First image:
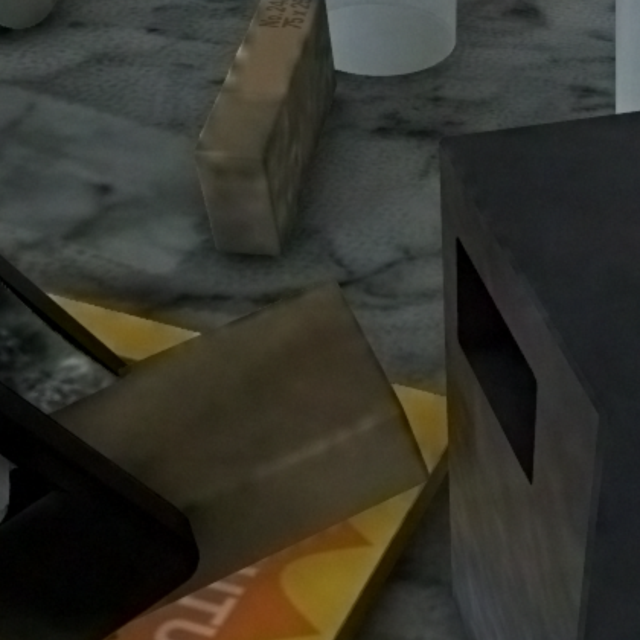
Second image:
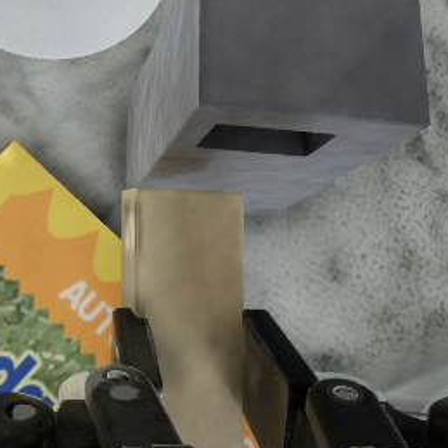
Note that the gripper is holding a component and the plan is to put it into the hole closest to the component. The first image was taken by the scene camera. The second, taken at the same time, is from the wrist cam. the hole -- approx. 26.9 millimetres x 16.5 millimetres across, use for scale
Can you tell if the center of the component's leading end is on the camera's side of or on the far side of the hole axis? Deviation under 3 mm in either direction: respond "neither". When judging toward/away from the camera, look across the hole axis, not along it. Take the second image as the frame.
Far side
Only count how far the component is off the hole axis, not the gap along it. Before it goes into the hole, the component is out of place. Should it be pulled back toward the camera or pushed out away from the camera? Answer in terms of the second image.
Pulled back
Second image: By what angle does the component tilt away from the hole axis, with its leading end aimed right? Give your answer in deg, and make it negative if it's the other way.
1
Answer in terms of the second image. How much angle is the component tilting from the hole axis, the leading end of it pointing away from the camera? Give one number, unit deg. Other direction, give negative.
-14
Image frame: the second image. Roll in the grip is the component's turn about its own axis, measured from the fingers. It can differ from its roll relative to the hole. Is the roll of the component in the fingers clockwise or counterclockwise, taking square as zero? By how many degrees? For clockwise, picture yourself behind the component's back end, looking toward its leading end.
8° clockwise
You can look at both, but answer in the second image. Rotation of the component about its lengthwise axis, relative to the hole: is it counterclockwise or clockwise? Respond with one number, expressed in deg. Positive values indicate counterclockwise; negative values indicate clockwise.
-4
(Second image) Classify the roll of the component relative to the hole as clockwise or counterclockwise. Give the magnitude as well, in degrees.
4° clockwise
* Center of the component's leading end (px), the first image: (383, 377)
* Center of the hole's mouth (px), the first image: (493, 358)
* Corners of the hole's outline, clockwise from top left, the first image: (455, 232), (537, 380), (532, 489), (457, 341)
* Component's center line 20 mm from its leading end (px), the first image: (233, 442)
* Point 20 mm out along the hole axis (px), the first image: (317, 395)
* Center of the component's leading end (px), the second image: (180, 190)
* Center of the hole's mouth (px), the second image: (263, 141)
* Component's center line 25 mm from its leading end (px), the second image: (178, 297)
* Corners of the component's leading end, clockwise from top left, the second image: (120, 189), (136, 188), (244, 191), (220, 192)
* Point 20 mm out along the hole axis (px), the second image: (265, 228)
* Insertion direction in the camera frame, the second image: [0.06, -0.96, 0.28]
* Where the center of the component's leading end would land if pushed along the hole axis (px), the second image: (181, 153)
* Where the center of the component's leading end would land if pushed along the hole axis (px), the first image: (453, 363)
